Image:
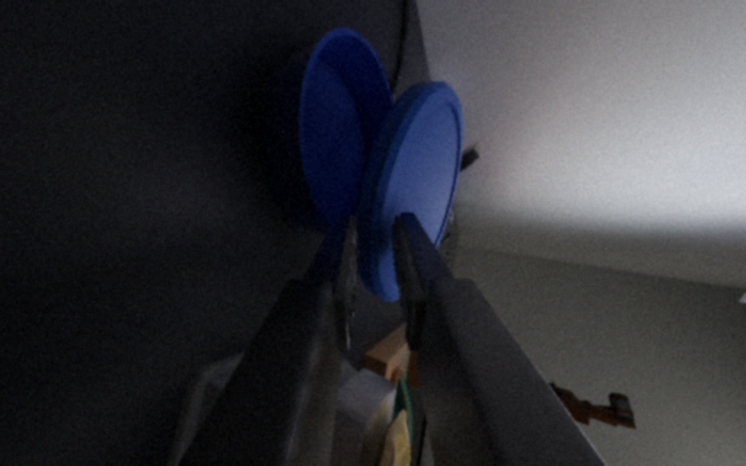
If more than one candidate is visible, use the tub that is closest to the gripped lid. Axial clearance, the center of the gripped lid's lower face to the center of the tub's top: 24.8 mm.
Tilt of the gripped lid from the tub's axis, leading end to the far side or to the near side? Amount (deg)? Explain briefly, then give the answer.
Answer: If it were straight, the gripped lid would be seen about 75° from end-on
It's seen about 69° from end-on
Its tail end leans 75 - 69 = 6° to the near side, so its leading end points to the far side
So: 6° to the far side

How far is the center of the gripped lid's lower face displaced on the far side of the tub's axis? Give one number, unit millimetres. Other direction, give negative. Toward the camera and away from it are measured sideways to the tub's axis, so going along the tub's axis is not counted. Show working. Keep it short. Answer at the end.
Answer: Leading end at [414, 199], tub at [365, 152]
Gap along the axis ≈ 24.8 mm
Pushed straight on, it lands at [369, 196]
Its miss has a component of 4.6 px to the far side
Scale that way ≈ 0.87 px/mm
Offset = 4.6 / 0.87 = 5.3 mm
So: +5.3

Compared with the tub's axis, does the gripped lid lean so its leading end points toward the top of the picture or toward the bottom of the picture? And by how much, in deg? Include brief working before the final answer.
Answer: Leading end at [414, 199]
10 mm back along its center line: [433, 203]
If it were straight, that would be at [434, 201]
The difference has a component of 2.4 px toward the bottom of the picture
At about 2.12 px/mm, that's 2.4 / 2.12 = 1.1 mm
Its tail end leans asin(1.1 / 10) = 6° that way, so its leading end points toward the top of the picture
So: 6° up
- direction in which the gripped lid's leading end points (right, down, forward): [-0.83, -0.27, 0.48]
